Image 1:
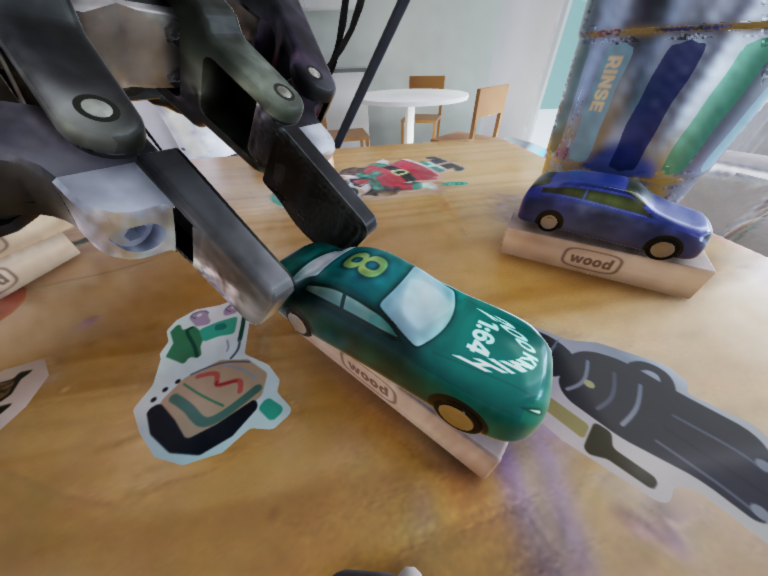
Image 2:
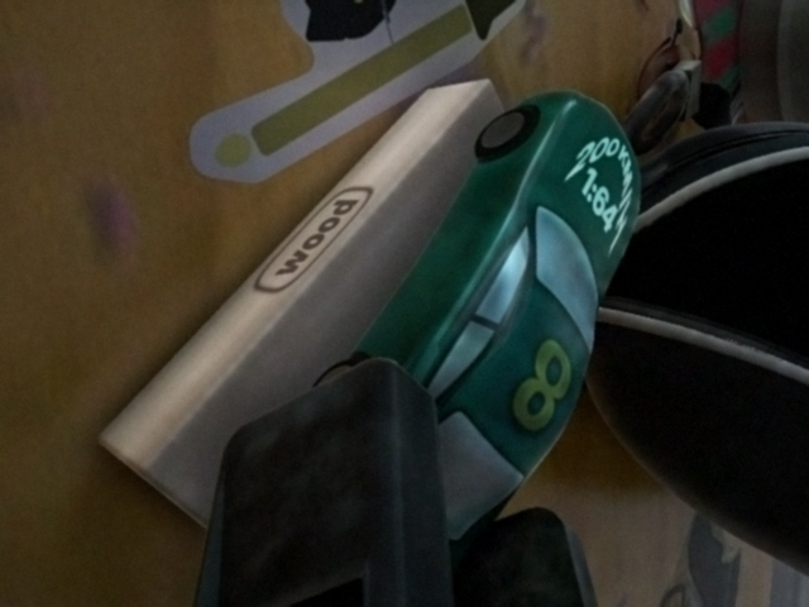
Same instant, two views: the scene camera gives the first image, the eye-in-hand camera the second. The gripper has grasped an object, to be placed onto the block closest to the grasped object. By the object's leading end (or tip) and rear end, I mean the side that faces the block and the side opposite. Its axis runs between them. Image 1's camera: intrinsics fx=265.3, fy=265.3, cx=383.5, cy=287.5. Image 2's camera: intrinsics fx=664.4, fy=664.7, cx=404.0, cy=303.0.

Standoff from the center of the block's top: 6.4 mm
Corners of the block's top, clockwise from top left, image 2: (490, 74), (547, 199), (268, 580), (134, 473)
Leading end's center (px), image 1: (390, 336)
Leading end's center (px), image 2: (448, 315)
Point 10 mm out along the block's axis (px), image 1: (392, 312)
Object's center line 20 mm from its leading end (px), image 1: (392, 278)
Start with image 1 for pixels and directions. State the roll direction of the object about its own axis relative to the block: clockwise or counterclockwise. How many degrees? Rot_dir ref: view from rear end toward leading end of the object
Counterclockwise, 6°
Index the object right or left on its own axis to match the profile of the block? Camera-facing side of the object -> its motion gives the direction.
Left
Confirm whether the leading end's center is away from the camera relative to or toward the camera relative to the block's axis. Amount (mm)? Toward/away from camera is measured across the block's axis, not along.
Toward, 5.5 mm
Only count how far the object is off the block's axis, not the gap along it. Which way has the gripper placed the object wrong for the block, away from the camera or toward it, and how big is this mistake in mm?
Toward the camera, 5.5 mm.
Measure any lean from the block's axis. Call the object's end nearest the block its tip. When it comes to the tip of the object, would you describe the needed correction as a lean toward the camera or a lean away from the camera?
Away
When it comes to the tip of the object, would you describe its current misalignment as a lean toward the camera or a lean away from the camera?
Toward
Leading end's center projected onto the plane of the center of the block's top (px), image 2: (417, 309)
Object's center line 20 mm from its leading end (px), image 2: (567, 331)
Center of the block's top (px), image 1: (392, 335)
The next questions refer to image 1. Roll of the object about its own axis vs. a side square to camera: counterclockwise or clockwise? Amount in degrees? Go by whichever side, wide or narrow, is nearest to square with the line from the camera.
Clockwise, 31°
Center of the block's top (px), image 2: (390, 303)
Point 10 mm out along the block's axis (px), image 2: (440, 311)
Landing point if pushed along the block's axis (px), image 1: (390, 350)
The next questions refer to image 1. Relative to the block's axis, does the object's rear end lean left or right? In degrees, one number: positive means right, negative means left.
1
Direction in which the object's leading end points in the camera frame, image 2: [-0.66, -0.08, 0.75]
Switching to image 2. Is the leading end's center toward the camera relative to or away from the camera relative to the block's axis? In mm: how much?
Away, 5.5 mm
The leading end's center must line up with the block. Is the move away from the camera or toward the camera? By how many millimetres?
Toward, 5.5 mm
